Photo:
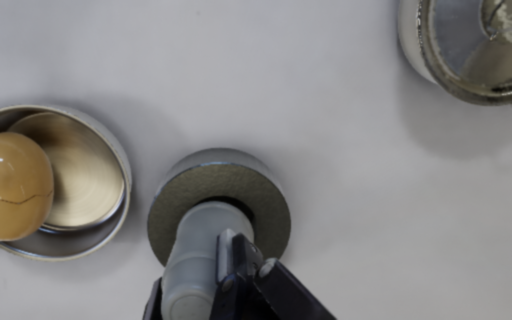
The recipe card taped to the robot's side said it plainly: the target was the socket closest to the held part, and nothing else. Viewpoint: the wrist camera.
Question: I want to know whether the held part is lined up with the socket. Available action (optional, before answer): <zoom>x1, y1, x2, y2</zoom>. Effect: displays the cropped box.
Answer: <zoom>80, 130, 270, 320</zoom>
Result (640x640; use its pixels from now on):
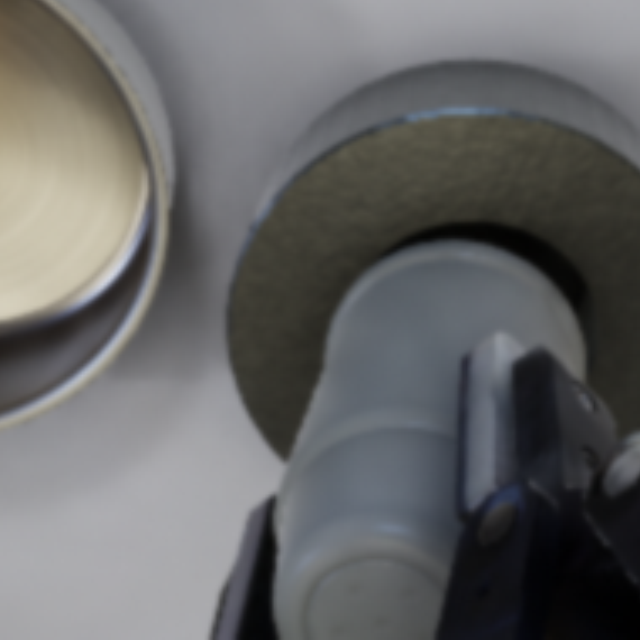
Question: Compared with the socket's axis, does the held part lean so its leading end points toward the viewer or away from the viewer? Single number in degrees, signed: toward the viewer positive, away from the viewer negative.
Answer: -3
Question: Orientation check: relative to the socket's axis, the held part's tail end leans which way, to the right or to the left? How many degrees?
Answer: 6° left
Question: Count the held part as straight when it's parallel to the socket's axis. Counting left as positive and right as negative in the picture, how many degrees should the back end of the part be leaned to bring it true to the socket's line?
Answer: -6°
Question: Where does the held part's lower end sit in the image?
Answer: (457, 356)
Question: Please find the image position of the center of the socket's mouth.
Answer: (472, 336)
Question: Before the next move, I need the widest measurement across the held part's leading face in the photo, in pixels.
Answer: 256
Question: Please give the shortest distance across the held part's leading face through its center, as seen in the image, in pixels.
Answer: 229
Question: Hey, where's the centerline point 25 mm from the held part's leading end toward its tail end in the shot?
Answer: (437, 429)
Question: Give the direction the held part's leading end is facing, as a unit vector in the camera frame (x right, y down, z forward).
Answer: [0.03, -0.27, 0.96]
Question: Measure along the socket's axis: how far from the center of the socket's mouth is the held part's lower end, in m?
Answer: 0.0069 m
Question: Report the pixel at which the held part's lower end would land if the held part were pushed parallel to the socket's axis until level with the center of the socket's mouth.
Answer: (458, 337)
